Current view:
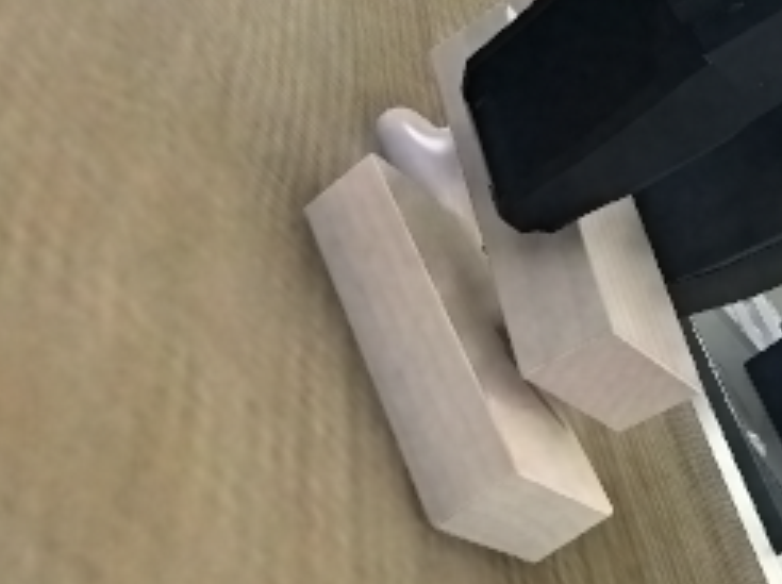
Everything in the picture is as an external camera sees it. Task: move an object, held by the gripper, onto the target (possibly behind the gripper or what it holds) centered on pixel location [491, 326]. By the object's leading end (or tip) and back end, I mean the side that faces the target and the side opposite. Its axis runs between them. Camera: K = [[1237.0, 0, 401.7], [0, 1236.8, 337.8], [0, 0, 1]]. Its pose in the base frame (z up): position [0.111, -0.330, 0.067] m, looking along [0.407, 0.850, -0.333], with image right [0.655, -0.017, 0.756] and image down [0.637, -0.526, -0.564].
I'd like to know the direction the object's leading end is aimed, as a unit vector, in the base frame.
[-0.06, 0.15, -0.99]
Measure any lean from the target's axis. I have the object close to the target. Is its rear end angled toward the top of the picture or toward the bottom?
Bottom
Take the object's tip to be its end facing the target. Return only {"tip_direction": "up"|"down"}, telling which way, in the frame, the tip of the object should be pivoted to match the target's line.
{"tip_direction": "down"}
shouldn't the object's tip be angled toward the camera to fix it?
yes
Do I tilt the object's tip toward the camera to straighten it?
Yes.
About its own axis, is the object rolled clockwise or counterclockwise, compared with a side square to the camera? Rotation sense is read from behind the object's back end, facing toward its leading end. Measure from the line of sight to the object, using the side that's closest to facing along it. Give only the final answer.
Clockwise
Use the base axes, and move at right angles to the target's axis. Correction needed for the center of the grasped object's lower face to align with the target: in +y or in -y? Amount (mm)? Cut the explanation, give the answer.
-y, 8.5 mm
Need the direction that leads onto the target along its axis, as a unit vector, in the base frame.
[0.00, 0.00, -1.00]
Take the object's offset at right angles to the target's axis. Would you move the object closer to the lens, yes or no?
Yes
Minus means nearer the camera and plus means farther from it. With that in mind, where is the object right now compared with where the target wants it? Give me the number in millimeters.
+5.4 mm
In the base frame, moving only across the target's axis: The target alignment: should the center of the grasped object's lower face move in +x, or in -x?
+x
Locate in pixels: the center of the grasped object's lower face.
(520,238)
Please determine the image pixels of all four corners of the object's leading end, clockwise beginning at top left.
(426,50), (520,132), (618,434), (519,378)
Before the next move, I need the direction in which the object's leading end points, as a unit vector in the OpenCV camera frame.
[-0.79, 0.44, 0.43]
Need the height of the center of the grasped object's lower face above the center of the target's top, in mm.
10.5 mm
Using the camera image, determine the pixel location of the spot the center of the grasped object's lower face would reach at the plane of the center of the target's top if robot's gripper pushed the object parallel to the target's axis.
(467,277)
